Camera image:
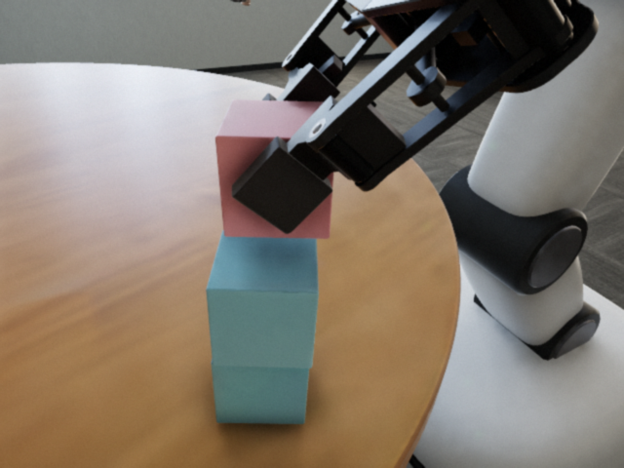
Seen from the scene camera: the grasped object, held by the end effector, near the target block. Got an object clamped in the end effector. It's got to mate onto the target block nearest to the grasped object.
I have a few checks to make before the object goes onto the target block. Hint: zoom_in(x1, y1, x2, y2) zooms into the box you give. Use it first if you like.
zoom_in(80, 90, 380, 390)
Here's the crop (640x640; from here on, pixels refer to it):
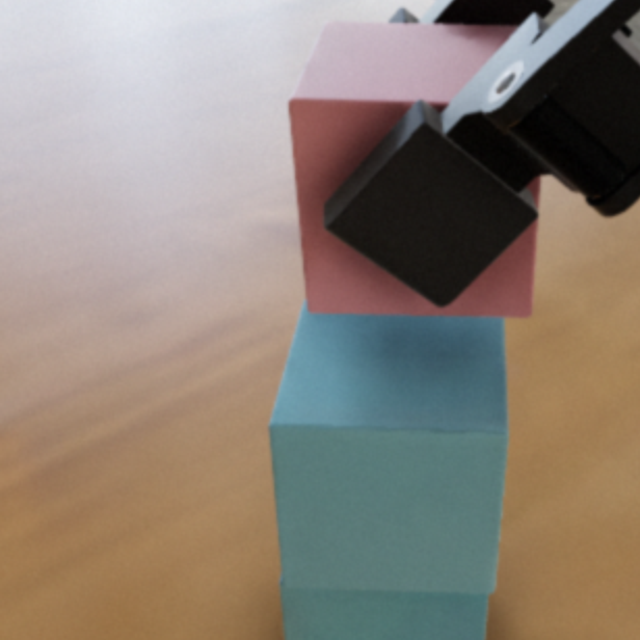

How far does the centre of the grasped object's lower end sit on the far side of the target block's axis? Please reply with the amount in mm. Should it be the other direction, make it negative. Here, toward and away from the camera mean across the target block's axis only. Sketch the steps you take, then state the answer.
Bottom at x=425, y=259, target block at x=397, y=358
Gap along the axis ≈ 7.5 mm
Pushed straight on, it lands at x=424, y=302
Its miss has a component of 56.4 px away from the camera
Scale that way ≈ 3.98 px/mm
Offset = 56.4 / 3.98 = 14.2 mm
Answer: 14.2

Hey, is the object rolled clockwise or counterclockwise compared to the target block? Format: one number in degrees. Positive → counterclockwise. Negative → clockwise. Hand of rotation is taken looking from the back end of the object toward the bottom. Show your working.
Across its bottom, its midline runs from x=322, y=257 to x=528, y=261
Matched to the target block, that would run from x=322, y=257 to x=528, y=261
So it's rolled about 0°
Answer: 0

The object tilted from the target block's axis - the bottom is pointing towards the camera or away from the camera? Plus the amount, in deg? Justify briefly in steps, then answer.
Bottom at x=425, y=259
30 mm back along its center line: x=423, y=59
If it were straight, that would be at x=429, y=59
The difference has a component of 0.1 px towards the camera
At about 2.64 px/mm, that's 0.1 / 2.64 = 0.0 mm
Its back end leans asin(0.0 / 30) = 0° that way
Answer: 0°

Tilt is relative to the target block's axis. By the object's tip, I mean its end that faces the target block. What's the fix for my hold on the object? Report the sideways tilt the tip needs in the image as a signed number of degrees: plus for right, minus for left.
-2°

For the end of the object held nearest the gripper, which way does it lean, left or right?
left

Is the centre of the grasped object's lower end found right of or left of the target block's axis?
Right

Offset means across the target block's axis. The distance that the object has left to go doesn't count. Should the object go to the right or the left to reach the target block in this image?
The left
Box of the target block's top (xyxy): [265, 294, 510, 435]
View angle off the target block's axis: 53°
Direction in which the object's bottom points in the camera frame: [-0.03, 0.83, 0.55]
